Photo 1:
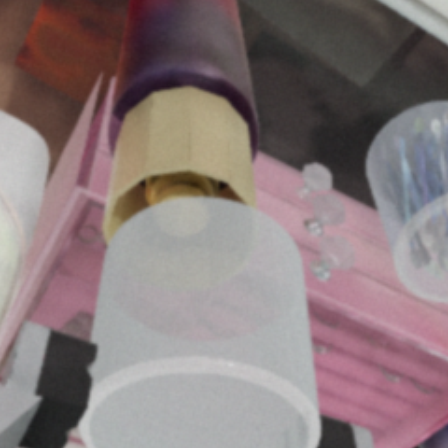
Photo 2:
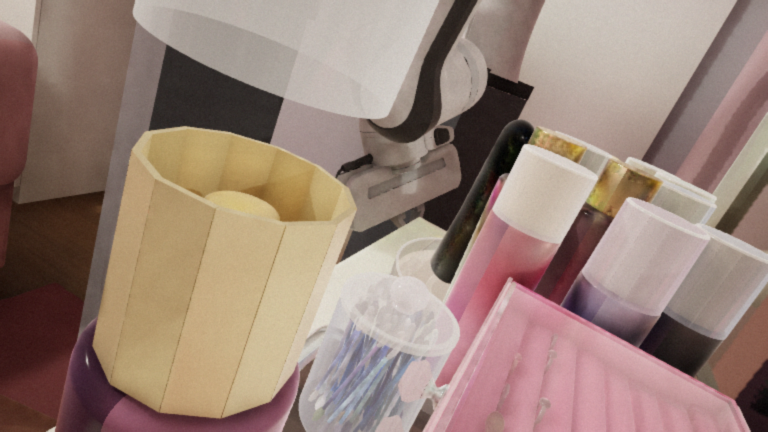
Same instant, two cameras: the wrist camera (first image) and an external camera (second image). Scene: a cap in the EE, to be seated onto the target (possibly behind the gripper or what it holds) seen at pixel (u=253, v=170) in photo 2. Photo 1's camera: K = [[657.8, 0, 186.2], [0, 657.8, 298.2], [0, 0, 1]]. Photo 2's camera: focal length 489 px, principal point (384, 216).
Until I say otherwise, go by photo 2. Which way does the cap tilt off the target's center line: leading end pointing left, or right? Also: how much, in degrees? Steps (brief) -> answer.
Leading end at (272, 62)
10 mm back along its center line: (289, 10)
If it were straight, that would be at (287, 9)
The difference has a component of 2.5 px right
At about 5.68 px/mm, that's 2.5 / 5.68 = 0.4 mm
Its rear end leans asin(0.4 / 10) = 2° that way, so its leading end points left
Answer: Left, 2°
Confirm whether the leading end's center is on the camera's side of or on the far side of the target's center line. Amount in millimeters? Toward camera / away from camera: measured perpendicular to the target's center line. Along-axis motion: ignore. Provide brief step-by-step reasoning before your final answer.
Photo 2: leading end at (272, 62), target at (253, 170)
Photo 1: leading end at (202, 276), target at (181, 234)
Let g be the gap along the axis, d the offset away from photo 2's camera, and s the offset to the right in photo 2
s ≈ -2.4 mm
In photo 2 it looks 21.0 mm out along the axis: 0.94 g + 0.34 d = 21.0
In photo 1 it looks 5.4 mm across the axis (right is positive): 0.99 d + 0.13 s = 5.4
Solving: g = 20.3 mm, d = 5.8 mm
Answer: Far side, 5.8 mm
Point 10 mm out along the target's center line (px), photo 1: (181, 258)
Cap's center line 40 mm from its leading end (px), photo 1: (196, 413)
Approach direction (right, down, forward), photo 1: [0.01, -0.69, 0.72]
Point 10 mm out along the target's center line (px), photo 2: (268, 123)
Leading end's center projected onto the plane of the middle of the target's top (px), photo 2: (244, 158)
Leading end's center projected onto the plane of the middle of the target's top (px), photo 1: (202, 225)
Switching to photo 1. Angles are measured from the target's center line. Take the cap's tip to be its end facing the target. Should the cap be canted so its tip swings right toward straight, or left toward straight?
Left
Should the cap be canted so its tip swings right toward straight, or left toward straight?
Left
